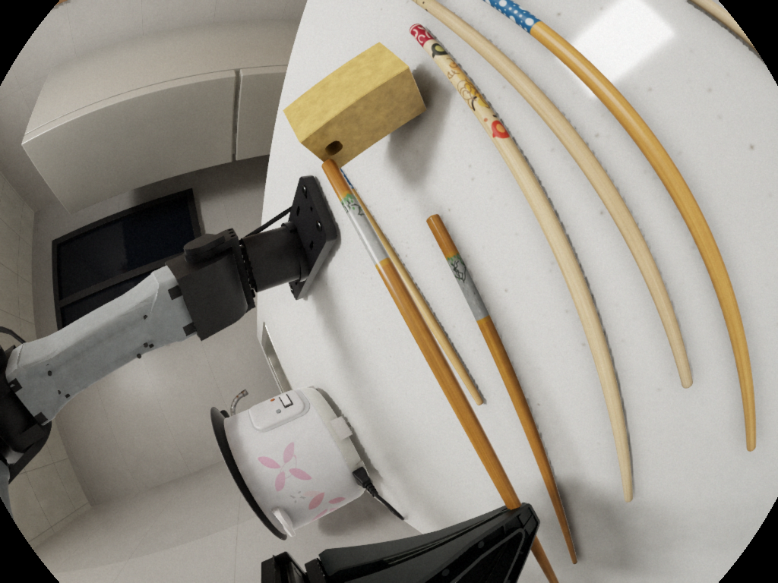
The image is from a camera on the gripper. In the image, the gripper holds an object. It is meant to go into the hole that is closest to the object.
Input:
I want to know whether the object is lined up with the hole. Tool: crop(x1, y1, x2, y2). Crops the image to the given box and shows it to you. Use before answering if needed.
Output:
crop(290, 130, 390, 230)
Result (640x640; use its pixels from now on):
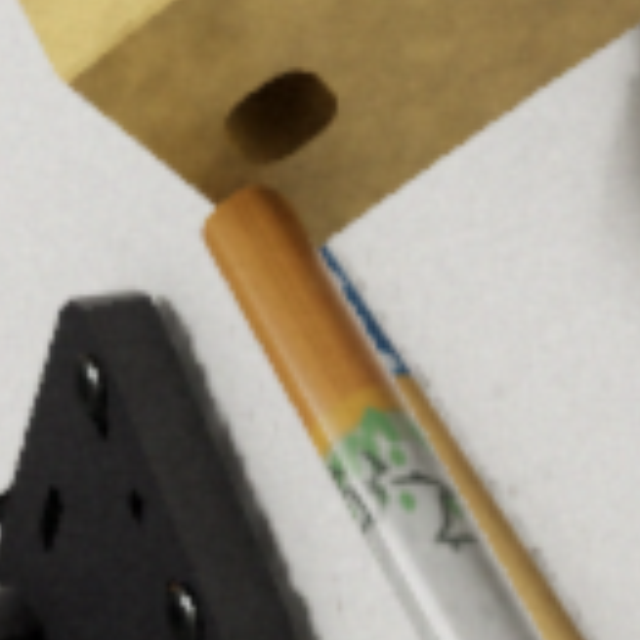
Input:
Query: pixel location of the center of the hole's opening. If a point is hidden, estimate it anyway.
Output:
(280,117)
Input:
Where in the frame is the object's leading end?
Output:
(244,216)
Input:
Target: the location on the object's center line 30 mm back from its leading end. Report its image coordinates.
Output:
(415,521)
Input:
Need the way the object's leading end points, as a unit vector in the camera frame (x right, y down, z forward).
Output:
[-0.46, -0.86, 0.22]
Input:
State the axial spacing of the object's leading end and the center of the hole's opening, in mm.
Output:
2.2 mm
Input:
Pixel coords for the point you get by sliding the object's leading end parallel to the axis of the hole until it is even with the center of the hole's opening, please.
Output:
(232,196)
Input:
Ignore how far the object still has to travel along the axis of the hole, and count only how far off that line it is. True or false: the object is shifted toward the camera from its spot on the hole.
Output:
False
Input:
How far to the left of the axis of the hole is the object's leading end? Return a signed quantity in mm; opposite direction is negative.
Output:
5.8
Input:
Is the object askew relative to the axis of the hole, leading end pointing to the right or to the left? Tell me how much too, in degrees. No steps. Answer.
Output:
0 deg
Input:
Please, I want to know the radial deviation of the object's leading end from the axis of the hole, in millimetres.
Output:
7.7 mm
